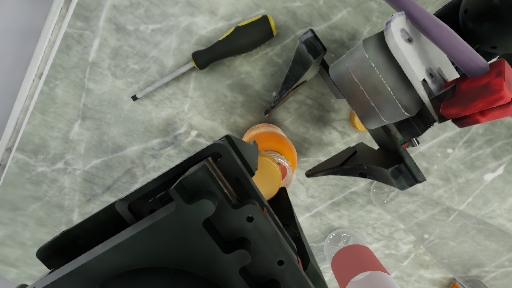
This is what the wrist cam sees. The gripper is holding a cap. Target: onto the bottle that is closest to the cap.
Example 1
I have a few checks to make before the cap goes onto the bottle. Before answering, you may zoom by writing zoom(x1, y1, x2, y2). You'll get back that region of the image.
zoom(200, 110, 330, 240)
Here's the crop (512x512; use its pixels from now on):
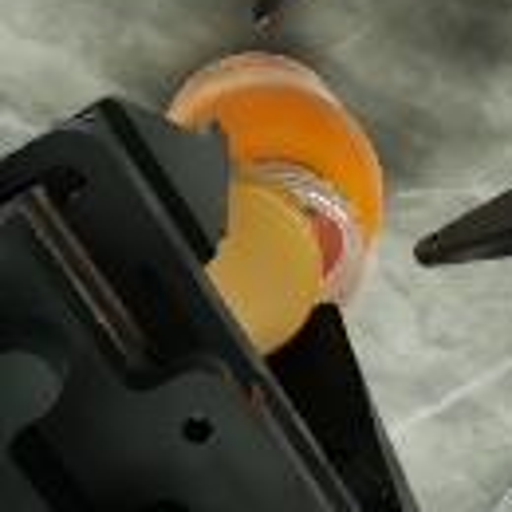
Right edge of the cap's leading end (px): (313, 238)
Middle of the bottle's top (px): (283, 271)
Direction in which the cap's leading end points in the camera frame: [-0.05, -0.20, 0.98]
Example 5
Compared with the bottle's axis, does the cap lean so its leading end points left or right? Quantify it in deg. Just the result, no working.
Left, 2°
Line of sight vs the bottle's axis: 24°
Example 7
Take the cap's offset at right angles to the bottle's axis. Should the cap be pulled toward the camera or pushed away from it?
pushed
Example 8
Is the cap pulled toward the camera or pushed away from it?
pulled
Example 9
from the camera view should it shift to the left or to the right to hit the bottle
to the right
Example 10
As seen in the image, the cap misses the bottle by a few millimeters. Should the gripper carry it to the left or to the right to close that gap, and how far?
To the right, 13.2 mm
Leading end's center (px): (217, 251)
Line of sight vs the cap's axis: 21°
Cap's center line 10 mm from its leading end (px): (220, 269)
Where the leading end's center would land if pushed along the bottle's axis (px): (217, 243)
